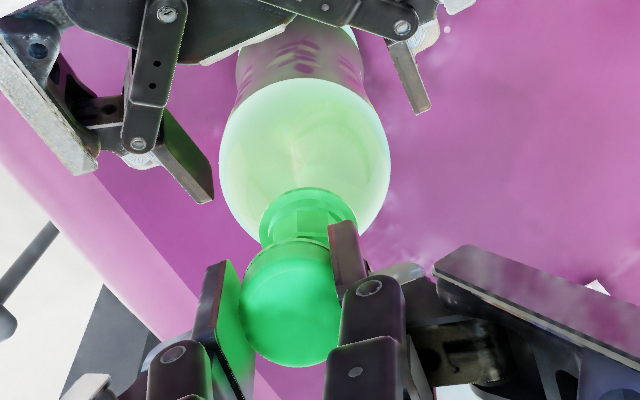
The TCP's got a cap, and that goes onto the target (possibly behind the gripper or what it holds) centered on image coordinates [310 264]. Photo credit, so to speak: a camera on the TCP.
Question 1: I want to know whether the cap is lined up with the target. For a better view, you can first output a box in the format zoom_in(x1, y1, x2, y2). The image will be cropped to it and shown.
zoom_in(130, 120, 410, 400)
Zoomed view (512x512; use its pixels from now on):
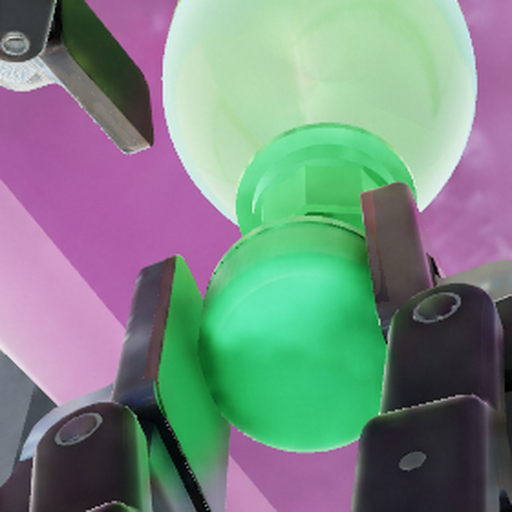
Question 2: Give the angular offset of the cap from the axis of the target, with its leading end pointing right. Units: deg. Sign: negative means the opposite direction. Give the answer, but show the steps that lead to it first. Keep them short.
Leading end at [306, 312]
10 mm back along its center line: [306, 340]
If it were straight, that would be at [307, 356]
The difference has a component of 0.4 px left
At about 7.28 px/mm, that's 0.4 / 7.28 = 0.1 mm
Its tail end leans asin(0.1 / 10) = 1° that way, so its leading end points right
=> 1
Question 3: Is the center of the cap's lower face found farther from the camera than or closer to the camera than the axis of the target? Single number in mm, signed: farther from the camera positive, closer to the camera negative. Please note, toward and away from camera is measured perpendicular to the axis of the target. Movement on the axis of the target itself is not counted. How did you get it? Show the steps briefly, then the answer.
Leading end at [306, 312], target at [329, 263]
Gap along the axis ≈ 24.7 mm
Pushed straight on, it lands at [304, 219]
Its miss has a component of 45.1 px closer to the camera
Scale that way ≈ 5.13 px/mm
Offset = 45.1 / 5.13 = 8.8 mm
=> -8.8
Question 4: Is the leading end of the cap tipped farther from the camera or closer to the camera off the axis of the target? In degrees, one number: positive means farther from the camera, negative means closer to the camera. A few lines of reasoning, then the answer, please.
If it were straight, the cap would be seen about 37° from end-on
It's seen about 22° from end-on
Its tail end leans 37 - 22 = 15° closer to the camera, so its leading end points farther from the camera
=> 15
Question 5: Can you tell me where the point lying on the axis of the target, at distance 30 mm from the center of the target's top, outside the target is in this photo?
[335, 382]
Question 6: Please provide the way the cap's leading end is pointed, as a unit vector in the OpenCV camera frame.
[-0.03, -0.26, 0.96]
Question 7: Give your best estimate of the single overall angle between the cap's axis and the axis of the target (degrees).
14°
